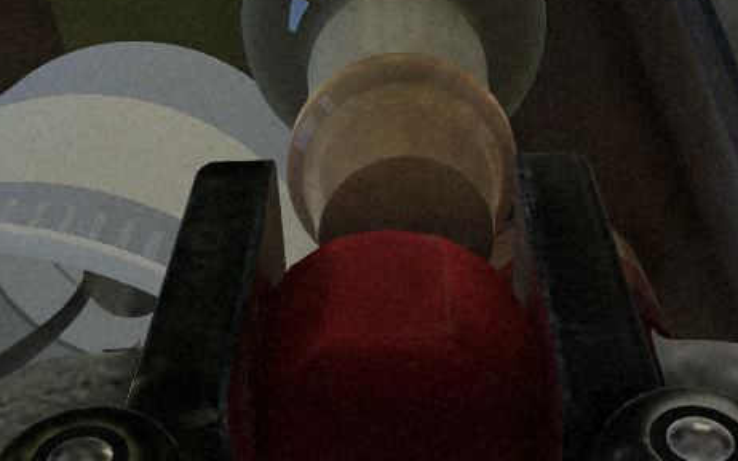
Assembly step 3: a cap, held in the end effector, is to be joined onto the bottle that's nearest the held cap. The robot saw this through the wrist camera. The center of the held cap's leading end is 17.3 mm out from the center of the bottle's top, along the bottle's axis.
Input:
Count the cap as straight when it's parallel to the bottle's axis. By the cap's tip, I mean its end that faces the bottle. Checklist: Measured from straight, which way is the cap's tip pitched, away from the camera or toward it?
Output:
The tip is pitched 8° toward the camera.

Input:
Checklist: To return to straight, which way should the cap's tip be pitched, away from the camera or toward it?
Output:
The tip should be pitched 8° away from the camera.

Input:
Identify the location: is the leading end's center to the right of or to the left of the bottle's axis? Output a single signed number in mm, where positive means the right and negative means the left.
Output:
-1.7

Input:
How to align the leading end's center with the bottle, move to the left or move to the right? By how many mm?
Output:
1.7 mm right

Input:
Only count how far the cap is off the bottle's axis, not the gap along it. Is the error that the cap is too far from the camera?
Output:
Yes

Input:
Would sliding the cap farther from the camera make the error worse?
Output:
Yes

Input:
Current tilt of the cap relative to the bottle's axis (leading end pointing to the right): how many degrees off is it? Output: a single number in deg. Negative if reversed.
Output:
1
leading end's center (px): (393, 346)
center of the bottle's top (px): (406, 238)
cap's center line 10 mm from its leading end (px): (393, 420)
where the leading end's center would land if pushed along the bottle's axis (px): (390, 262)
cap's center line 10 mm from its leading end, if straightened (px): (395, 406)
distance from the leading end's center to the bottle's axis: 3.1 mm
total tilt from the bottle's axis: 8°
